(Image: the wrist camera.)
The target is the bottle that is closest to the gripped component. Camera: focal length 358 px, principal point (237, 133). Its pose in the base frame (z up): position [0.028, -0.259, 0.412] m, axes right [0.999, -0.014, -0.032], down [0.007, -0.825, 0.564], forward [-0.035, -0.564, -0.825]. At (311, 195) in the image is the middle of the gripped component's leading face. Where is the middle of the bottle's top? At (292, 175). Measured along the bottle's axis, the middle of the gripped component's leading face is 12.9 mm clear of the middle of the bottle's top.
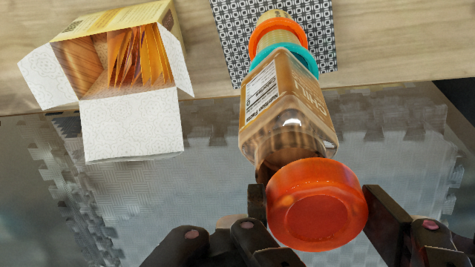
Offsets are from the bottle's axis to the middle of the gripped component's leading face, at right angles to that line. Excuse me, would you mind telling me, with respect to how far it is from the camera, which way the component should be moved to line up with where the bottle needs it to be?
Nearer the camera
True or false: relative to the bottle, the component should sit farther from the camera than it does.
False
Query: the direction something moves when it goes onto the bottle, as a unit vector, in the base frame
[0.00, 0.00, -1.00]
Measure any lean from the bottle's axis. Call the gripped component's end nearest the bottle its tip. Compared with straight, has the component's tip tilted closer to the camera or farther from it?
Farther from the camera.
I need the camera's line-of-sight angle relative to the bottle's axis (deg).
41 degrees
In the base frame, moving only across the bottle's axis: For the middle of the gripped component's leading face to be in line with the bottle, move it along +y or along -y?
+y
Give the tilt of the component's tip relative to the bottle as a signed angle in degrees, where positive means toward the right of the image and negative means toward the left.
-2°
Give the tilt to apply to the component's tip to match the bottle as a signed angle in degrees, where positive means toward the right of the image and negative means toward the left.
+2°
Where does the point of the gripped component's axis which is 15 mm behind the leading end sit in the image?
(317, 219)
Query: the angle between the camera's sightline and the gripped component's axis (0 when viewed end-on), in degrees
43 degrees
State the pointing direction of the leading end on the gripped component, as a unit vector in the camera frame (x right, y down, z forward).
[0.01, -0.54, 0.84]
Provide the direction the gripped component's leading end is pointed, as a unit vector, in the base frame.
[-0.02, -0.04, -1.00]
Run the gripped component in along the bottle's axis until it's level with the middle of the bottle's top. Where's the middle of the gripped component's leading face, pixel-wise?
(308, 177)
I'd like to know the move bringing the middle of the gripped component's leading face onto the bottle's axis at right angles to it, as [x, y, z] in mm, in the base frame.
[-8.0, 1.0, 0.0]
